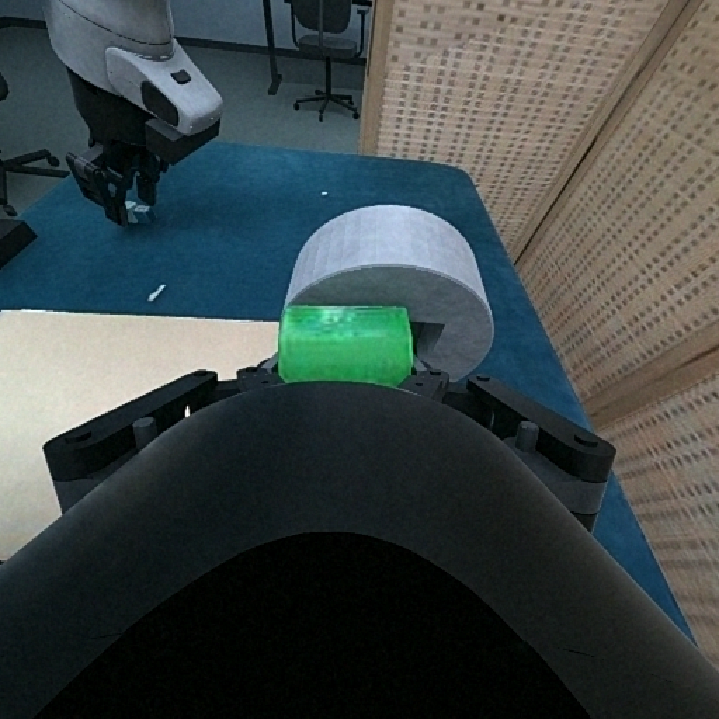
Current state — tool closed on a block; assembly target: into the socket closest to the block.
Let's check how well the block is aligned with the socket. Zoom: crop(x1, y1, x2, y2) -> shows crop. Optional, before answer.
crop(160, 190, 530, 560)
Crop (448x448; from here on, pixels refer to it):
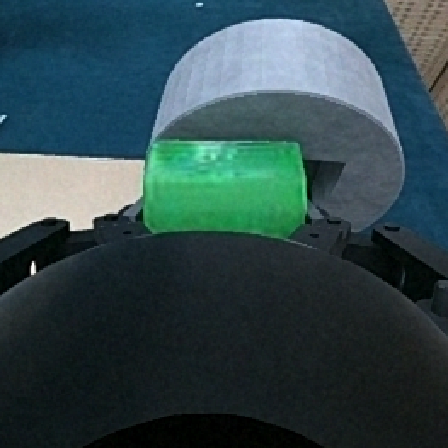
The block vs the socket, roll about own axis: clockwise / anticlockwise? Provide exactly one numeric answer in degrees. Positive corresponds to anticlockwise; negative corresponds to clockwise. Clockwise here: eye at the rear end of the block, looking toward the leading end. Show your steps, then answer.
Across its leading end, its midline runs from x=161, y=190 to x=289, y=191
Matched to the socket, that would run from x=161, y=188 to x=289, y=194
So it's rolled about 3° anticlockwise
So: +3
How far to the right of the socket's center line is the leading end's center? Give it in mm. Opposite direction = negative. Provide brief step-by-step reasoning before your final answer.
Leading end at x=226, y=191, socket at x=270, y=195
Gap along the axis ≈ 10.4 mm
Pushed straight in, it lands at x=227, y=174
Its miss has a component of 43.7 px to the left
Scale that way ≈ 1.91 px/mm
Offset = 43.7 / 1.91 = 22.9 mm
So: -22.9
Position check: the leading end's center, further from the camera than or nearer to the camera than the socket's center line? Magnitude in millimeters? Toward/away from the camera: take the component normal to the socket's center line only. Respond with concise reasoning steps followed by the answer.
Leading end at x=226, y=191, socket at x=270, y=195
Gap along the axis ≈ 10.4 mm
Pushed straight in, it lands at x=227, y=174
Its miss has a component of 18.3 px nearer to the camera
Scale that way ≈ 1.18 px/mm
Offset = 18.3 / 1.18 = 15.5 mm
So: nearer, 15.5 mm
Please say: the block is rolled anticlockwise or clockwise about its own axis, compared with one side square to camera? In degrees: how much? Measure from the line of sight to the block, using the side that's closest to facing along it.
anticlockwise, 1 degree
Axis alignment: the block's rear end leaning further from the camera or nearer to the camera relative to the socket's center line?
nearer
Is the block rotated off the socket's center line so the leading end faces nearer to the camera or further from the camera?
further
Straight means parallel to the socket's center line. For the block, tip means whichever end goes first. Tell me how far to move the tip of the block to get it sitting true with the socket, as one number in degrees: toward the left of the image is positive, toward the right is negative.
-4°
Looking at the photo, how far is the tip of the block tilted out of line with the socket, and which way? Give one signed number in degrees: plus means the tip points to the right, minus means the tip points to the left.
-4°
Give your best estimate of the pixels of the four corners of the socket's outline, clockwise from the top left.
x=213, y=150, x=346, y=162, x=314, y=228, x=211, y=220
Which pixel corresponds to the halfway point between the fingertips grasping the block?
x=225, y=216
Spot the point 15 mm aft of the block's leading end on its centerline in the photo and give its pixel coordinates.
x=225, y=213
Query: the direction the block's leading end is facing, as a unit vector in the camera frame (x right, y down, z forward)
[-0.02, -0.72, 0.70]
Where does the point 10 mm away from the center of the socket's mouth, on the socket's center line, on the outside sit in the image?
x=270, y=210
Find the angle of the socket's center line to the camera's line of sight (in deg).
53 degrees
